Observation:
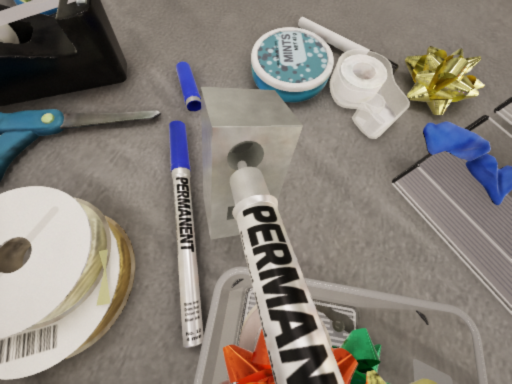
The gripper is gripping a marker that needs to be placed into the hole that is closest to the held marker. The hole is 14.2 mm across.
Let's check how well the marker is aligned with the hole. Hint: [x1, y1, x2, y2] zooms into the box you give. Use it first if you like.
[140, 110, 290, 260]
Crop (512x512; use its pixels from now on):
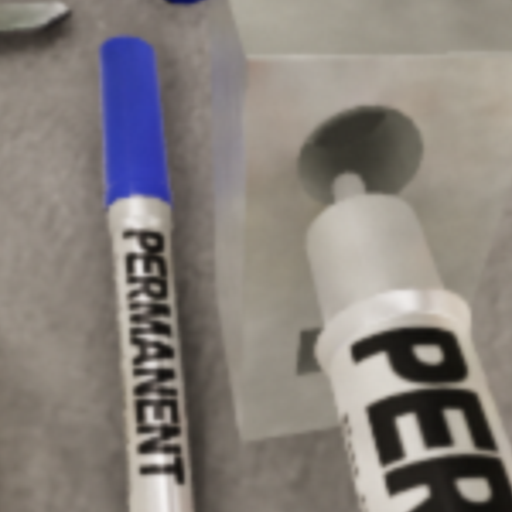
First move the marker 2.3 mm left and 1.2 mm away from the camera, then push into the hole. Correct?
No. That move goes the wrong way. Swing the marker's rear end 2° right and 3° toward the camera, pivoting on its leading end. Move the marker 2.3 mm right and 1.2 mm away from the camera. Then push it straight in.
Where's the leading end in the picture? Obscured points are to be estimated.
[345, 177]
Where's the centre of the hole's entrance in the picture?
[361, 160]
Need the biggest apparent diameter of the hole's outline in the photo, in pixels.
129 px
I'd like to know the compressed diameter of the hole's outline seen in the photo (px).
99 px
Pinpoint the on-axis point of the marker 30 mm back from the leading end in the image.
[421, 427]
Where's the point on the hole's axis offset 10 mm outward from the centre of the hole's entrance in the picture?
[385, 221]
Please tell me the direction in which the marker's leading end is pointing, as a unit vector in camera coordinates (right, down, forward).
[-0.25, -0.76, 0.60]
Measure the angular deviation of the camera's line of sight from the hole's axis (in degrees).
41°
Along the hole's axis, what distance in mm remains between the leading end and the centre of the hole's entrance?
2.9 mm
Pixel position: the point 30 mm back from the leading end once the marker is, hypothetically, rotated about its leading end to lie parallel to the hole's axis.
[432, 413]
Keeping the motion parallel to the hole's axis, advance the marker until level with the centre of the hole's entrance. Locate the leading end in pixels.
[338, 160]
